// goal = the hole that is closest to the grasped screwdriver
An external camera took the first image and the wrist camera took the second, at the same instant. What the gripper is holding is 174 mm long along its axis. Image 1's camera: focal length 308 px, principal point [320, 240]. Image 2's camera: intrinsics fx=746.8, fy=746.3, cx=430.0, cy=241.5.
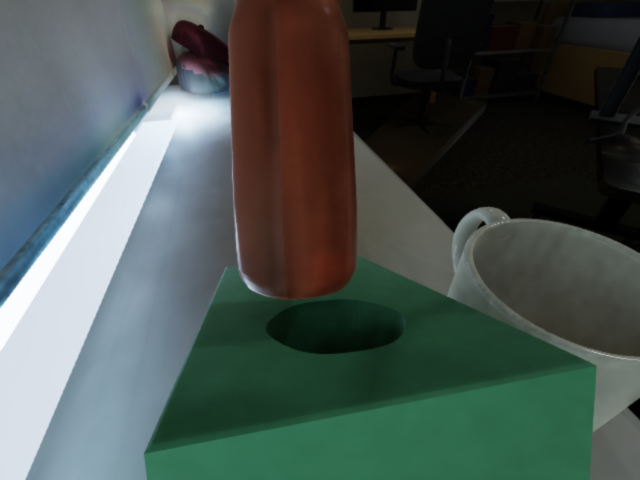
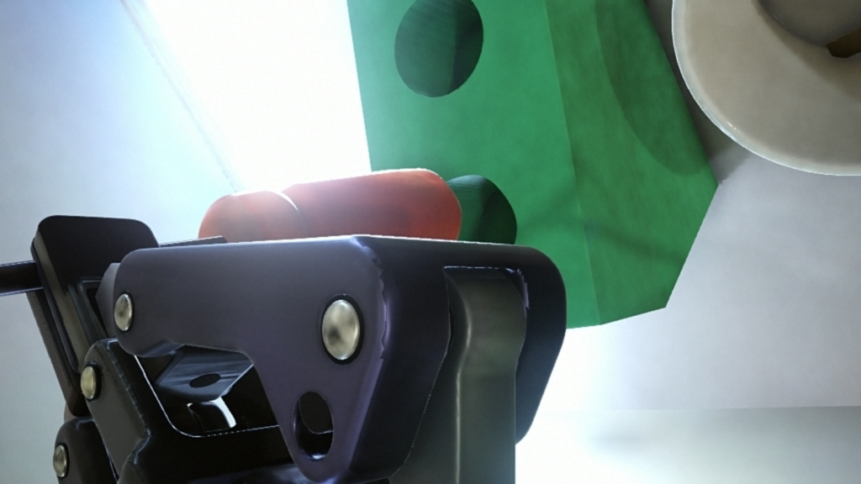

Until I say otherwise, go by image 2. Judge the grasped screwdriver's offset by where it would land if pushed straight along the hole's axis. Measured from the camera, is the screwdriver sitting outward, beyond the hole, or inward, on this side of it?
Outward
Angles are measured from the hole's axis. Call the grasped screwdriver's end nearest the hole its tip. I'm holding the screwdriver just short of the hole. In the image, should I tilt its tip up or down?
Down
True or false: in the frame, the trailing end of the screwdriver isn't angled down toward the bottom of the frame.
False
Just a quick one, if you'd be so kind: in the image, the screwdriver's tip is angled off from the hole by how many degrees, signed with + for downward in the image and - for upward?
-6°
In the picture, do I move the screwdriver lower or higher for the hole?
Move it lower in the picture.
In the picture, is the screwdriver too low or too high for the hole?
It's too high in the picture.
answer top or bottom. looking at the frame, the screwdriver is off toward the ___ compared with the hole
top
